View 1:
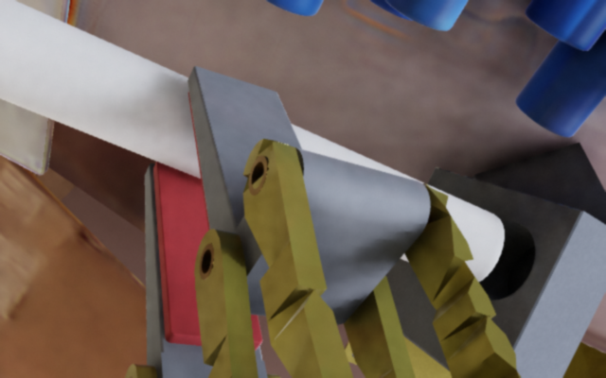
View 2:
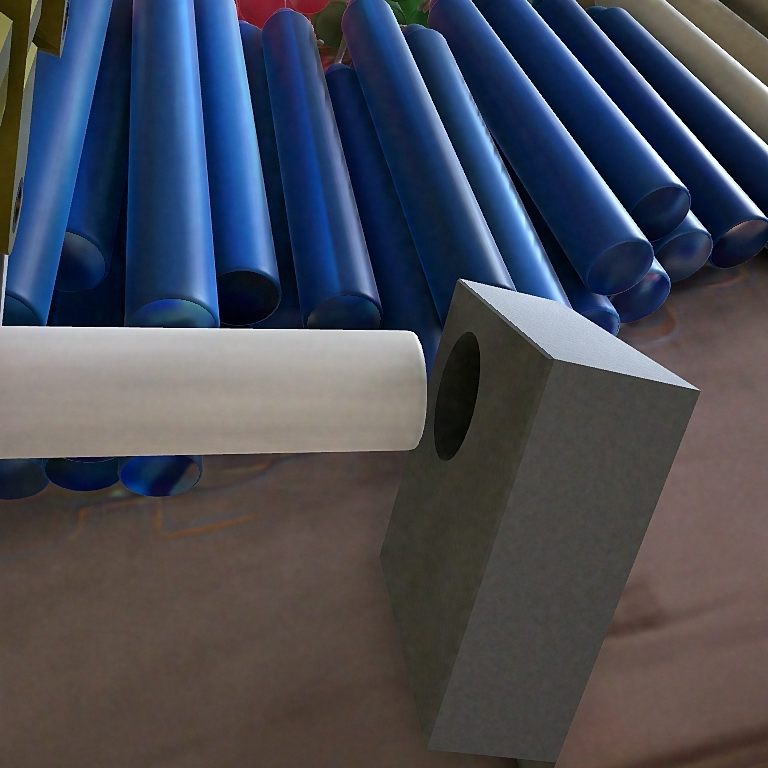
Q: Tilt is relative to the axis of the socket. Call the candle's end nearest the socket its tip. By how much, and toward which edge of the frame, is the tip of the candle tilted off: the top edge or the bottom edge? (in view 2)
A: 11° toward the top edge
